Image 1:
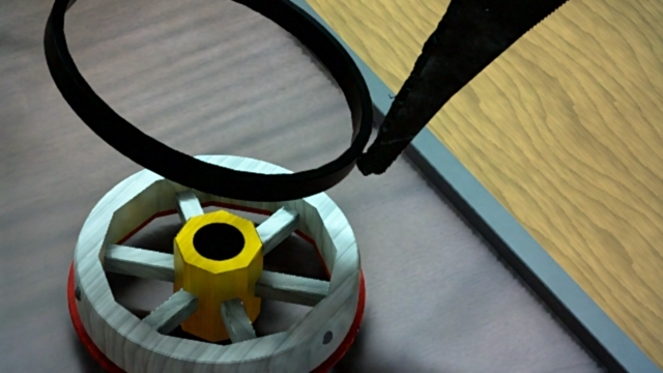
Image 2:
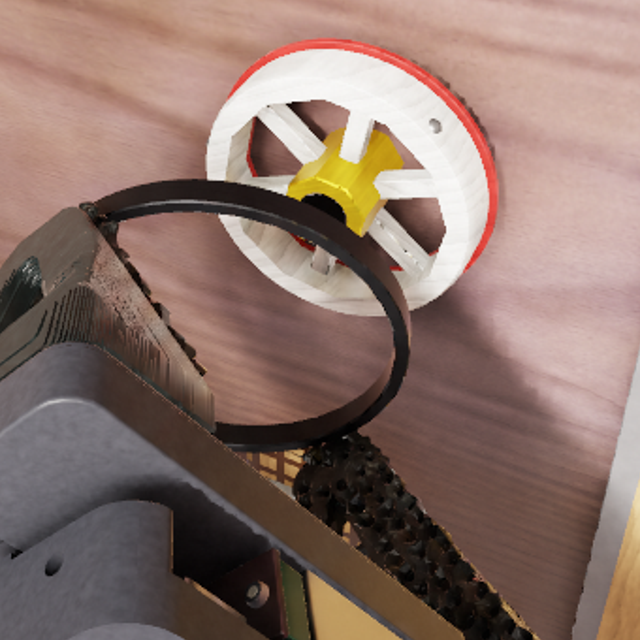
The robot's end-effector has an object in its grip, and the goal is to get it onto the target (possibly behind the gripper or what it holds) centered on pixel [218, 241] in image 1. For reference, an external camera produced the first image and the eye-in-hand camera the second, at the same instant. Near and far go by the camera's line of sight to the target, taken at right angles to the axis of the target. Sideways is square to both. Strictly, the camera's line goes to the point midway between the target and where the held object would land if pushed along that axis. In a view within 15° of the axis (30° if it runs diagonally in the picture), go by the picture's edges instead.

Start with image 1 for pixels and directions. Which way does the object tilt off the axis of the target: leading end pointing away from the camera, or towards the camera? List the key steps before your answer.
Leading end at (207, 83)
10 mm back along its center line: (223, 47)
If it were straight, that would be at (208, 47)
The difference has a component of 2.8 px away from the camera
At about 3.19 px/mm, that's 2.8 / 3.19 = 0.9 mm
Its tail end leans asin(0.9 / 10) = 5° that way, so its leading end points towards the camera
=> Towards
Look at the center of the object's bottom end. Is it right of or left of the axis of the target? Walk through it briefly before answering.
Leading end at (207, 83), target at (218, 241)
Gap along the axis ≈ 44.8 mm
Pushed straight on, it lands at (203, 226)
Its miss has a component of 15.6 px left
Scale that way ≈ 4.39 px/mm
Offset = 15.6 / 4.39 = 3.6 mm
=> Left
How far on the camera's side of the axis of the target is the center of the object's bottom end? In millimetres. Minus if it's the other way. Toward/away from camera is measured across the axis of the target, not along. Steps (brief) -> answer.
Image 1: leading end at (207, 83), target at (218, 241)
Image 2: leading end at (222, 320), target at (321, 214)
Let g be the gap along the axis, d the offset away from image 1's camera, and s the offset to the right in image 1
s ≈ -3.6 mm
In image 1 it looks 33.4 mm out along the axis: 0.68 g + 0.74 d = 33.4
In image 2 it looks 27.7 mm out along the axis: 0.69 g - 0.72 d + 0.03 s = 27.7
Solving: g = 44.6 mm, d = 4.1 mm
=> -4.1
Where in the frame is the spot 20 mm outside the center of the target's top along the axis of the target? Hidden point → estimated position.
(220, 179)
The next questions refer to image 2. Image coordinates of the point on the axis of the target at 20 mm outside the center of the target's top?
(282, 267)
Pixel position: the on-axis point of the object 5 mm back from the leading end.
(217, 339)
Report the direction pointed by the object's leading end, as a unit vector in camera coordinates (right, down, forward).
[0.17, -0.73, 0.66]
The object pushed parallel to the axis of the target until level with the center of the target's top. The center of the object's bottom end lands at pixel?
(318, 194)
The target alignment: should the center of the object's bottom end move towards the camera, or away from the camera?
Away
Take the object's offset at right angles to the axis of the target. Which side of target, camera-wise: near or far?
Near.
